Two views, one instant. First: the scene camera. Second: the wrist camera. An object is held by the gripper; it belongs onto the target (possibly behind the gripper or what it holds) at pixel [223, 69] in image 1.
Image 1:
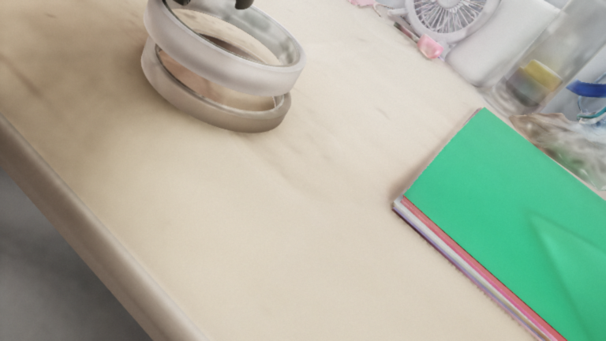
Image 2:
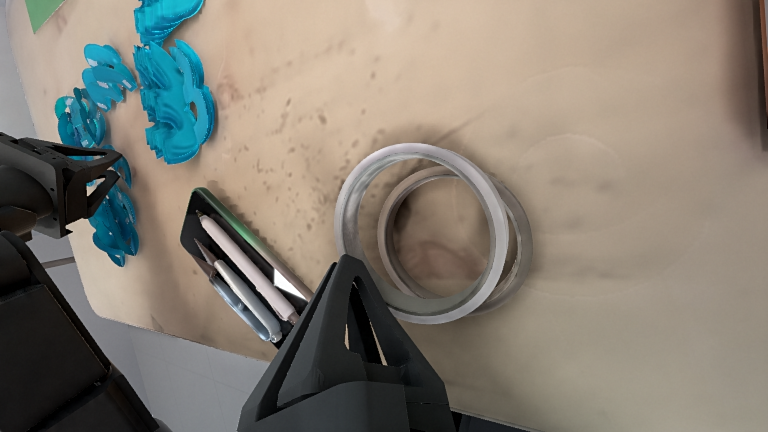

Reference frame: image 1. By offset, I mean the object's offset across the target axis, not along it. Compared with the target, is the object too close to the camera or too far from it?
Too far

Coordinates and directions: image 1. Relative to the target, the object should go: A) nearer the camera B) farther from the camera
A

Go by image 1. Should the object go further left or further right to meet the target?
right
